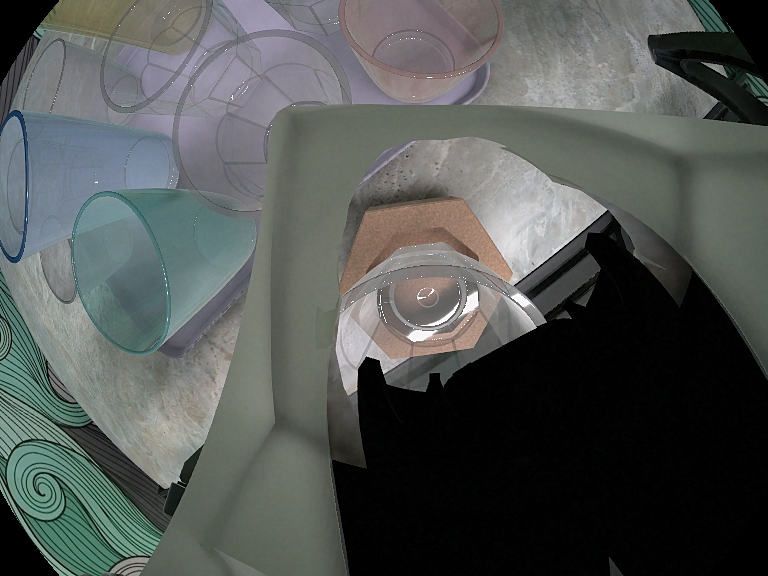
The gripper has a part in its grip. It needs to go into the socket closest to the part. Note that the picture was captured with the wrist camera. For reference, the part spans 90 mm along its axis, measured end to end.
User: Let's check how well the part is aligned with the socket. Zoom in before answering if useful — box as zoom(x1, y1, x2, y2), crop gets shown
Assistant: zoom(310, 150, 540, 380)
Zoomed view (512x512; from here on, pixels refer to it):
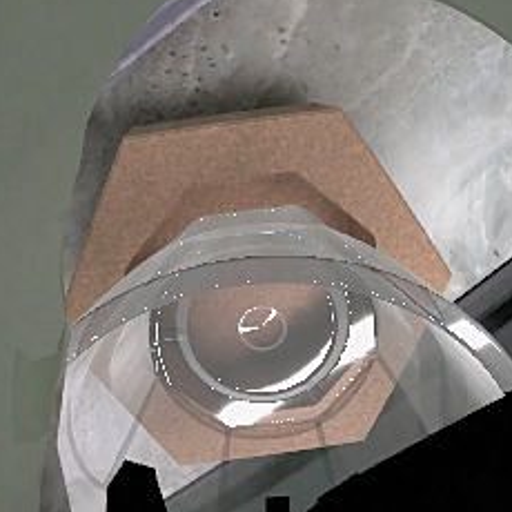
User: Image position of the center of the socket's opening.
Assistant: [256, 302]
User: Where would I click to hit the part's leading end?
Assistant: [262, 323]
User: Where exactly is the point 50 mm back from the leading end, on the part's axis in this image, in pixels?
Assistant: [268, 412]
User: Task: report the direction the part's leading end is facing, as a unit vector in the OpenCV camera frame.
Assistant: [0.11, -0.32, 0.94]
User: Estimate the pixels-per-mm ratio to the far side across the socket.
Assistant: 3.5
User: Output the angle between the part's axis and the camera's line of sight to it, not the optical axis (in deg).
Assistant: 20.4°
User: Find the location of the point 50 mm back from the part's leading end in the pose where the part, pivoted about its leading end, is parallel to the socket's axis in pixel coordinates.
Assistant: [289, 414]
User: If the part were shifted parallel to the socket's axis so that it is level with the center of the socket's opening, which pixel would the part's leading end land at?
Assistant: [259, 315]
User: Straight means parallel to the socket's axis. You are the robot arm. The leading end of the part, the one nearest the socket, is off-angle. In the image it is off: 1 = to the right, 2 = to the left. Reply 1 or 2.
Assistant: 1
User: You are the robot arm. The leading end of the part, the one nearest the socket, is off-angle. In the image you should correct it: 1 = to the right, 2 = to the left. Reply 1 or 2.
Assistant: 2
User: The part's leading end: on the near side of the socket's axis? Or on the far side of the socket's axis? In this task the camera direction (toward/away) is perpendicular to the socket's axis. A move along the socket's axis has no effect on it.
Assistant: far side
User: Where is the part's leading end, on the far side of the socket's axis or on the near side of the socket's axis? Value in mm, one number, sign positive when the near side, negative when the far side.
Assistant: -3.7
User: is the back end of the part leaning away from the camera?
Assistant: no
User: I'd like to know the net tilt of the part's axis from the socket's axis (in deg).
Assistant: 4.8°
